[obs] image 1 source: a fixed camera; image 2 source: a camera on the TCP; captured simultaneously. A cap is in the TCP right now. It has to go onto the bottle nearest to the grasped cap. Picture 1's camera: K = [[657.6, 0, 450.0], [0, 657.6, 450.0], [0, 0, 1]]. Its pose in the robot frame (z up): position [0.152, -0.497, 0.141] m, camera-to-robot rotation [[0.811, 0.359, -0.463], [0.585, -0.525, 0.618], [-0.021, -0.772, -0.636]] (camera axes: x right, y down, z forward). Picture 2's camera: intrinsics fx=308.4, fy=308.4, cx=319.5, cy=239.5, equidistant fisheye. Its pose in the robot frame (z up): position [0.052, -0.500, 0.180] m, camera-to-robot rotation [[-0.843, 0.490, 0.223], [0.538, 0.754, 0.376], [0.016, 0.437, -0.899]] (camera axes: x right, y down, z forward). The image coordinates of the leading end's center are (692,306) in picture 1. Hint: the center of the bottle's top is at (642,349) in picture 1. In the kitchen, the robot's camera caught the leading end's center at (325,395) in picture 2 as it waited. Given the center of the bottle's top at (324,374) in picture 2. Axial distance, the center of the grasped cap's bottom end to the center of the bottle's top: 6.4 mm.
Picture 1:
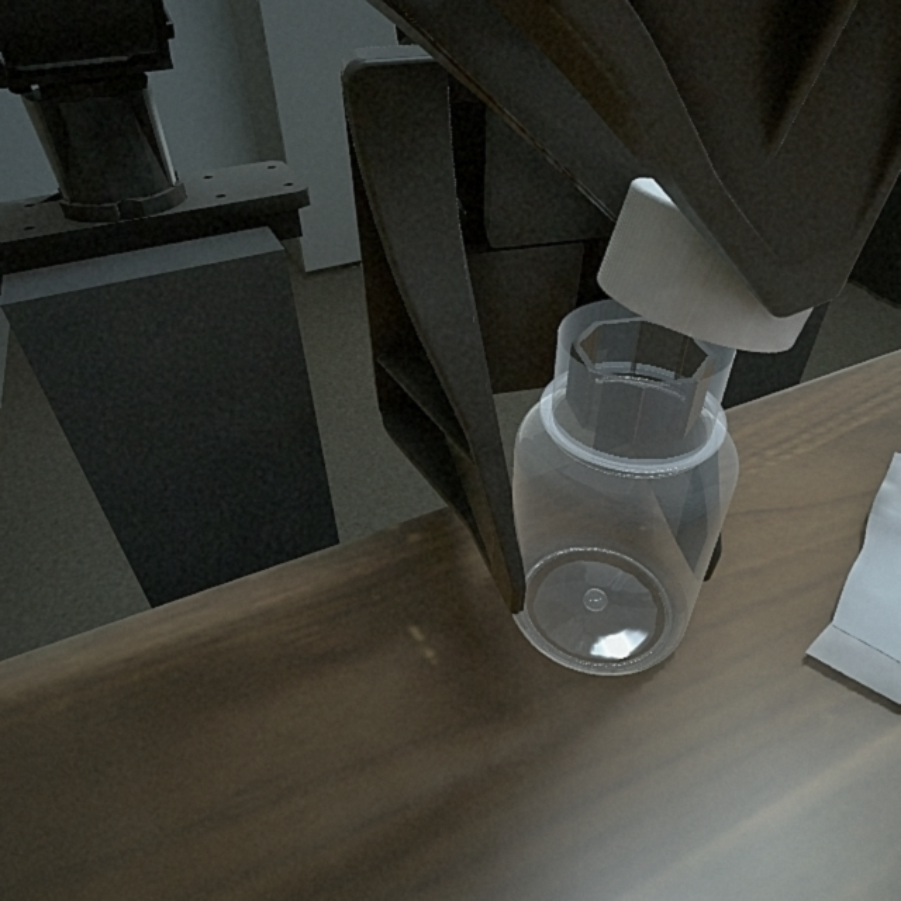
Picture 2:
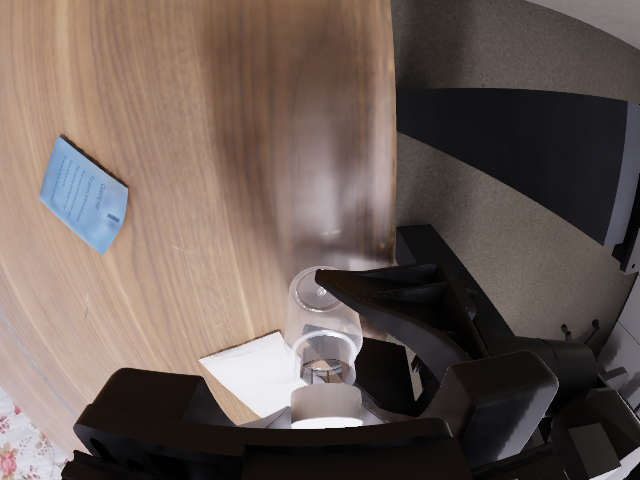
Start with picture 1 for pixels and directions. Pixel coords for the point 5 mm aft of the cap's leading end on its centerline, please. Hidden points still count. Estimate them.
(704,281)
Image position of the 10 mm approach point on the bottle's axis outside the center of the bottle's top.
(652,300)
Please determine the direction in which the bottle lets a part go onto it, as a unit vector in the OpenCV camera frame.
[0.02, 0.77, 0.64]
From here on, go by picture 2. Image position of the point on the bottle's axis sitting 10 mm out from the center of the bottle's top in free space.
(325,389)
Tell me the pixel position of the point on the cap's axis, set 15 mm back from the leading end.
(326,421)
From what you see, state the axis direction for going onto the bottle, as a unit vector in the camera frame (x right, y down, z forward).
[-0.02, -0.44, 0.90]
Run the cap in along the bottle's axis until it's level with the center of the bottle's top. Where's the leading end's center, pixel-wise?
(325,386)
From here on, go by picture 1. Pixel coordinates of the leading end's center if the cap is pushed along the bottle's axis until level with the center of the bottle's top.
(685,337)
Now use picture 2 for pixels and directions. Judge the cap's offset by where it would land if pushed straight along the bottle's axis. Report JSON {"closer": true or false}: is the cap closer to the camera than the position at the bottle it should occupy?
{"closer": false}
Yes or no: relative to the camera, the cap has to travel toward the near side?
Yes
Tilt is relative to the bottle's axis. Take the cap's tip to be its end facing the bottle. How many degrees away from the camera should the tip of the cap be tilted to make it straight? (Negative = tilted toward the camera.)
16°
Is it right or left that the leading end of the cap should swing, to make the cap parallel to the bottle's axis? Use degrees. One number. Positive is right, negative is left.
0
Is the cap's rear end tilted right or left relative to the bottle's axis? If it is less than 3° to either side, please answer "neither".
neither
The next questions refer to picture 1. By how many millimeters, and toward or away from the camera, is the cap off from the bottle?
7.1 mm away from the camera.
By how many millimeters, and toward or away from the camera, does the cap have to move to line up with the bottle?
7.1 mm toward the camera.
